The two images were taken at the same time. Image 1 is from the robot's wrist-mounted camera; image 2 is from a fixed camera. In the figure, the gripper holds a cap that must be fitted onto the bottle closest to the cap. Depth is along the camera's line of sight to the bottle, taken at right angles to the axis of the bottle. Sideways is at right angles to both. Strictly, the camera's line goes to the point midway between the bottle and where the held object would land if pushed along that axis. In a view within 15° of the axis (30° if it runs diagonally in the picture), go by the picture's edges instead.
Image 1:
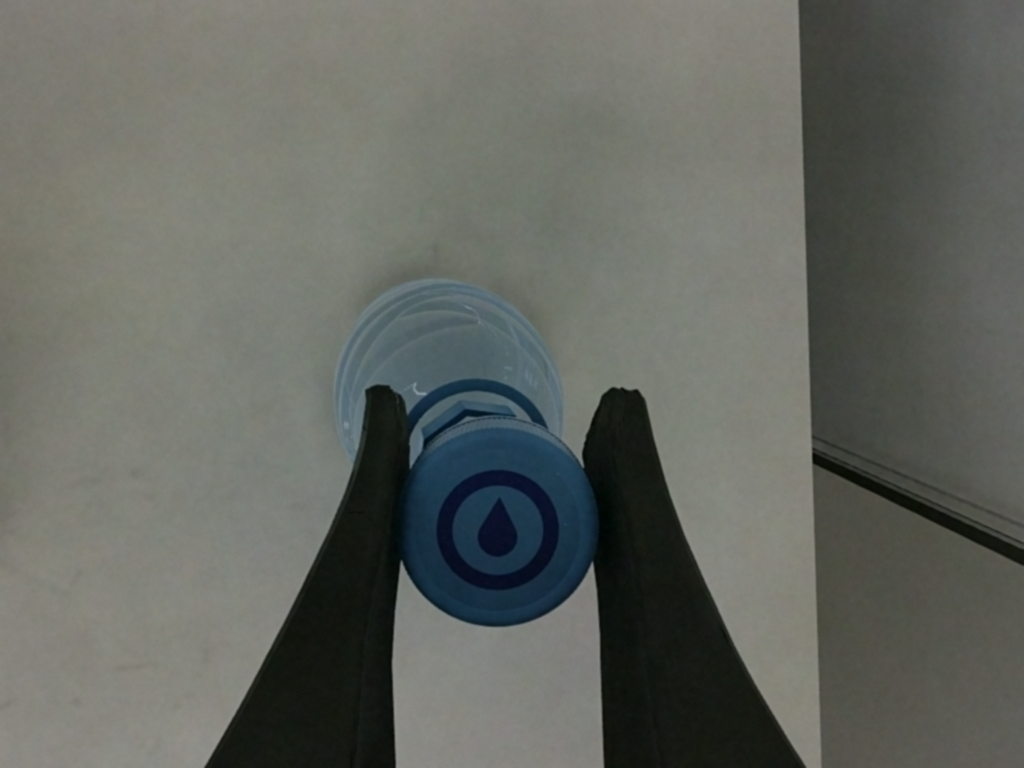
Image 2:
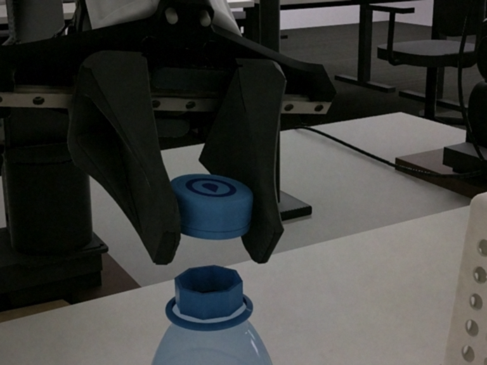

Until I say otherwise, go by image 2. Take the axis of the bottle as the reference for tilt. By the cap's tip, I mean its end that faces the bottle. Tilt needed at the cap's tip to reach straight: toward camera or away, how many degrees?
Toward, 2°

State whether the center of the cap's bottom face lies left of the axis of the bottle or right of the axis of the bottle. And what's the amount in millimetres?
0.0 mm

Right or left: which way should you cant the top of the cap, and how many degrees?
Left, 8 degrees
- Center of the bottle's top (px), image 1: x=480, y=471
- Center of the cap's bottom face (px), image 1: x=496, y=509
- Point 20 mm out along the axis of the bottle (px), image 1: x=494, y=502
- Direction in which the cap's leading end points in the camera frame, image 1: [-0.03, -0.08, 1.00]
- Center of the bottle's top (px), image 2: x=208, y=279
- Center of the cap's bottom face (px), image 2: x=206, y=221
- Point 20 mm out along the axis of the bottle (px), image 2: x=206, y=229
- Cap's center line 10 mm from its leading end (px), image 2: x=209, y=196
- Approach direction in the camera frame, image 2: [0.02, 0.95, 0.31]
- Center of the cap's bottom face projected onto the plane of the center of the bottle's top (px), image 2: x=208, y=279
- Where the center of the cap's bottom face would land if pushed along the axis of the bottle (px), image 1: x=480, y=473

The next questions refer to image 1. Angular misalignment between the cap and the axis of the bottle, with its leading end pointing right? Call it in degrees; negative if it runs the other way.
5

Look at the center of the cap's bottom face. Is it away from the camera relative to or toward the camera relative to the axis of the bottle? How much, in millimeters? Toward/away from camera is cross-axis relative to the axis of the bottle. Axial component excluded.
Away, 0.2 mm
